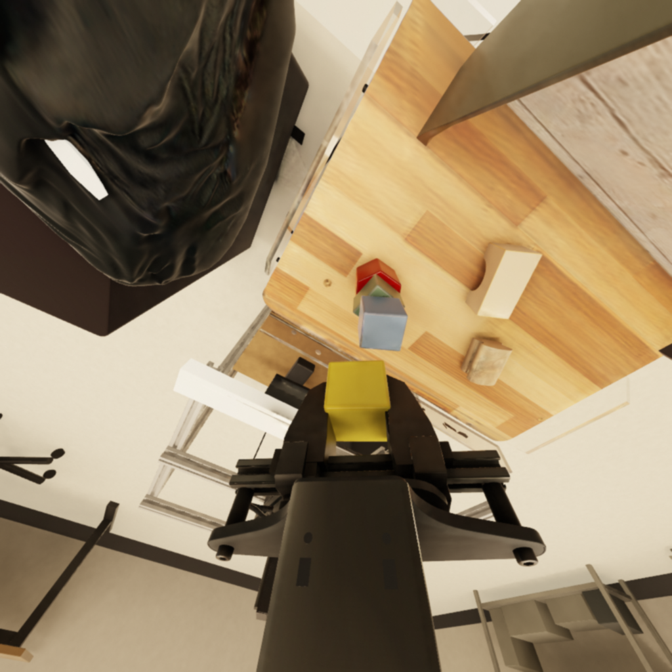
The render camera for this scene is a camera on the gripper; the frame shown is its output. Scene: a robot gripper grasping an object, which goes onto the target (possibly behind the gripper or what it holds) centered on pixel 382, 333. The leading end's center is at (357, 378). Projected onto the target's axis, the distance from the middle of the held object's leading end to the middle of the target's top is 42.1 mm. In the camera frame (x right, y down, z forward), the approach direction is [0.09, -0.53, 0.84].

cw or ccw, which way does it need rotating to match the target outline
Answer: cw

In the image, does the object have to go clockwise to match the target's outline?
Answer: Yes.
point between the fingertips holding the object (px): (358, 395)
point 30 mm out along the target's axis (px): (386, 360)
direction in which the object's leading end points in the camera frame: [0.07, -0.63, 0.77]

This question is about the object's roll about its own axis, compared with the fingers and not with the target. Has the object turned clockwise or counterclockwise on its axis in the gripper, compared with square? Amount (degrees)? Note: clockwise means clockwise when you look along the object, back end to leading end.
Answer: clockwise, 2 degrees
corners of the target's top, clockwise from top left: (363, 312), (408, 315), (400, 352), (359, 348)
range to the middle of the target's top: 17.2 cm

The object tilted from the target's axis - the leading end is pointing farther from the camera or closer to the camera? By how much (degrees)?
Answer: closer, 7 degrees

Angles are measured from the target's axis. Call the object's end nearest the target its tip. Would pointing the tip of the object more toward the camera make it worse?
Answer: Yes
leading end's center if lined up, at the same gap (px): (388, 373)

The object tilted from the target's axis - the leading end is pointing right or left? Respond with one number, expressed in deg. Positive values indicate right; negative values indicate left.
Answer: 0
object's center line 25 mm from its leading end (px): (357, 418)

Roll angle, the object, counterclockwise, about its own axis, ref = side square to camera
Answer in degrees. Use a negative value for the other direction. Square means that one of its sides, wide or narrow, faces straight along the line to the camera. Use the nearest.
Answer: +4

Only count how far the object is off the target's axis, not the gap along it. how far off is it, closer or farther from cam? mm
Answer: farther, 2.6 mm
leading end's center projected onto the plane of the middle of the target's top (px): (358, 337)
